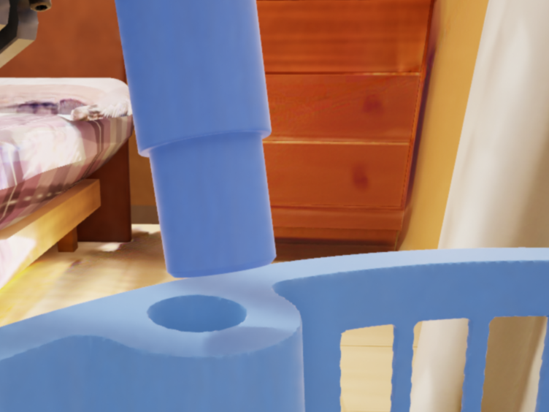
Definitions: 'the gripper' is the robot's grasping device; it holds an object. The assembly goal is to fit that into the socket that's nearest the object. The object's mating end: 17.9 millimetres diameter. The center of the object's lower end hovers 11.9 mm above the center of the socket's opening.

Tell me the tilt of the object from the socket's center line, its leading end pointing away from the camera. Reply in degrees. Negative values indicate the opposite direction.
-13
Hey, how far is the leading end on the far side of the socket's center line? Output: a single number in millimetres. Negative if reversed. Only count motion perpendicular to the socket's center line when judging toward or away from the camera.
-11.1
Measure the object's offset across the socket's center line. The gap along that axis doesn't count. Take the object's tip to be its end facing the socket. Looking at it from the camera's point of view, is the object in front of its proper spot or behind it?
front
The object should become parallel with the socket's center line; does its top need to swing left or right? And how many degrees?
right, 9°
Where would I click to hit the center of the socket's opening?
[197, 312]
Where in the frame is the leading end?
[221, 270]
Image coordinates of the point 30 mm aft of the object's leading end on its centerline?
[195, 79]
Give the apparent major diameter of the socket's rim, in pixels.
99 px
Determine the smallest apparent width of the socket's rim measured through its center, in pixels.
36 px
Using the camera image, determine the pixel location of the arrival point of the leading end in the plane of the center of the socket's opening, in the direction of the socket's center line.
[220, 336]
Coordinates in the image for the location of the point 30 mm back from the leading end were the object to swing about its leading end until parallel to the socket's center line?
[227, 70]
